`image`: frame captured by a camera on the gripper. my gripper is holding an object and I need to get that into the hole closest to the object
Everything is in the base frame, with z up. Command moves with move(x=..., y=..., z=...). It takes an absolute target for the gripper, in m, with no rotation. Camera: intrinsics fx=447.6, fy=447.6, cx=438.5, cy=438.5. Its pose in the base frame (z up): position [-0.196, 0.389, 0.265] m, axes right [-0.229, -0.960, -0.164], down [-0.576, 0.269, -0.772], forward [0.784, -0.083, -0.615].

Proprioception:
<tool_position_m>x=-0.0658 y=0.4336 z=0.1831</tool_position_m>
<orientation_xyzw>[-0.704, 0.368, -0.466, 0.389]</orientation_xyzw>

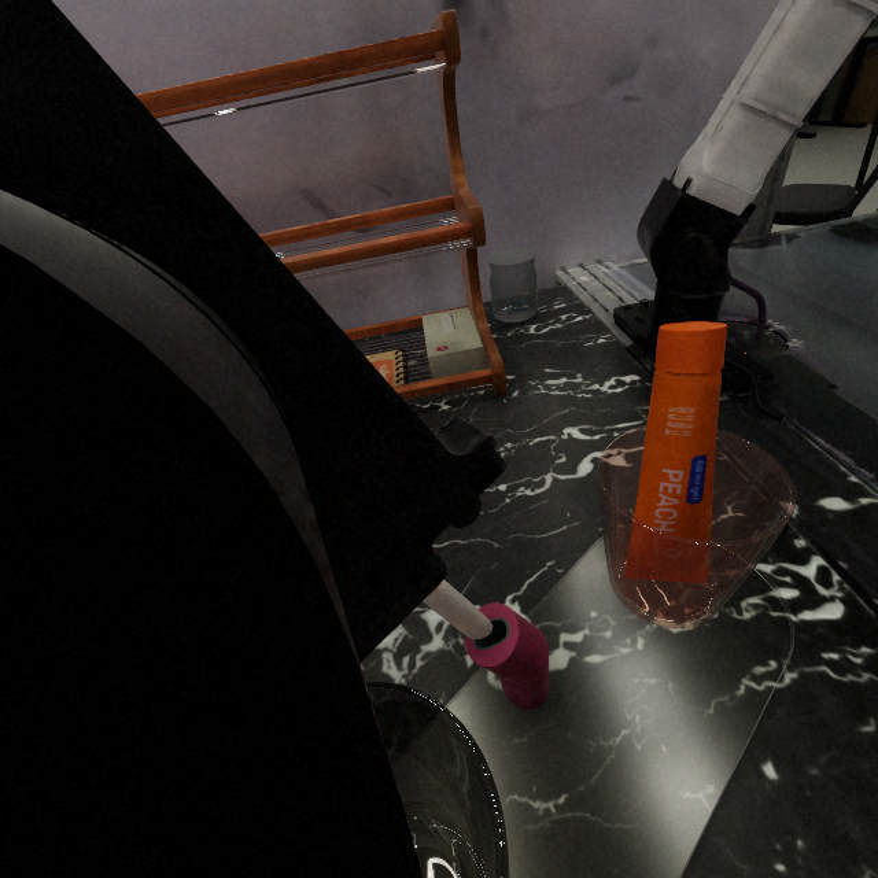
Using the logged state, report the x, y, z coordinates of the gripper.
x=-0.0658 y=0.4336 z=0.1831
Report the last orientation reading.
[-0.704, 0.368, -0.466, 0.389]
